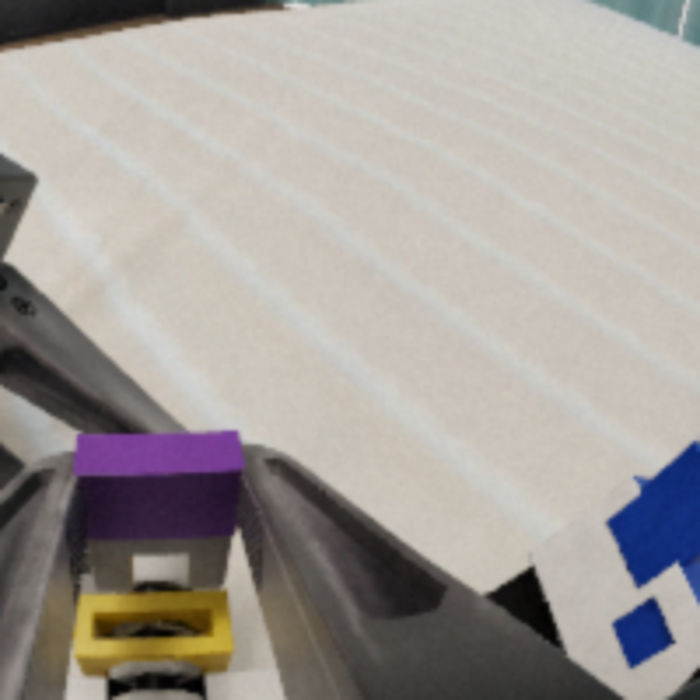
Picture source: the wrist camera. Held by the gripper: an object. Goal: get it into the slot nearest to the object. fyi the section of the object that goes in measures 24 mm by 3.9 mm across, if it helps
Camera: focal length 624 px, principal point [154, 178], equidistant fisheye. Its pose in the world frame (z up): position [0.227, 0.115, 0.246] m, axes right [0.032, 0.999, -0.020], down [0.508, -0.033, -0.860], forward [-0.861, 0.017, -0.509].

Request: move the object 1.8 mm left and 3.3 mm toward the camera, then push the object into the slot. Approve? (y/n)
No. Swing the object's top 6° toward the camera, pivoting on its leading end. Then make that move, and push it straight in.

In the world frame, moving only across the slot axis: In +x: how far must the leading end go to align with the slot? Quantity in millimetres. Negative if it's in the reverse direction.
+3.4

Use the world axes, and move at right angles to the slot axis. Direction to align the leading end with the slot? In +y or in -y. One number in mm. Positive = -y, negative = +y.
+1.7

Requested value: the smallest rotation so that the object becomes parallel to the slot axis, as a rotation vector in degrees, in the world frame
[1, 6, 0]

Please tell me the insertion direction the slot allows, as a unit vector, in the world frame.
[0.00, 0.00, -1.00]

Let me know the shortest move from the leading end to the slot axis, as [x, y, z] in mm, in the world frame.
[3.4, -1.7, 0.0]
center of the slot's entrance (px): [152, 625]
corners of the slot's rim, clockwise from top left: [92, 612], [212, 608], [214, 635], [92, 639]
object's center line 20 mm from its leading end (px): [159, 535]
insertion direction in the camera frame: [0.02, 0.86, 0.51]
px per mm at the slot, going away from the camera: 4.3
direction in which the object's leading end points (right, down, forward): [0.01, 0.91, 0.42]
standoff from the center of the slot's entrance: 13.8 mm
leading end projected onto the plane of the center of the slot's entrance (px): [160, 610]
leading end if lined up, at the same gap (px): [151, 603]
